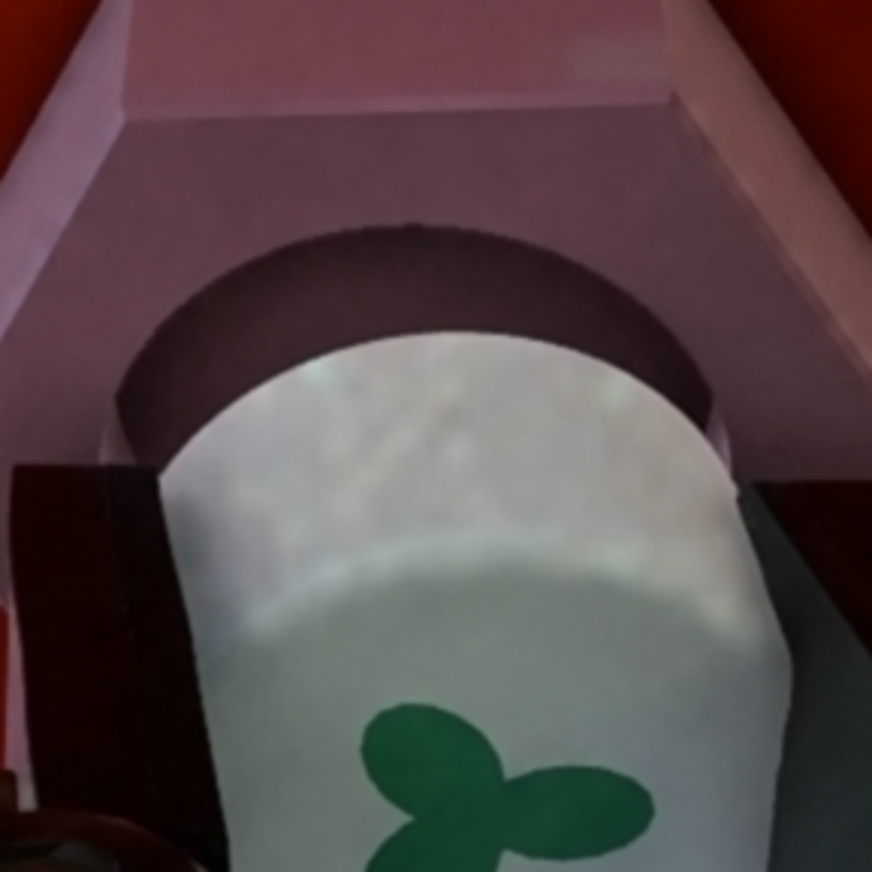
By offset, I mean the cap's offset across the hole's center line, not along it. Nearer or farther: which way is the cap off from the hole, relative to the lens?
Nearer

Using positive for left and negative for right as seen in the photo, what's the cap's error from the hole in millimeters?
-1 mm

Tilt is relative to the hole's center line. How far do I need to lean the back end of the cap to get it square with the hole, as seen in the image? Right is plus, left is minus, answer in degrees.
-7°

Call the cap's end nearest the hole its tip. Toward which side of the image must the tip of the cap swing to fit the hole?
Right

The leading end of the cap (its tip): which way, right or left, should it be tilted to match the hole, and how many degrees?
Right, 7°
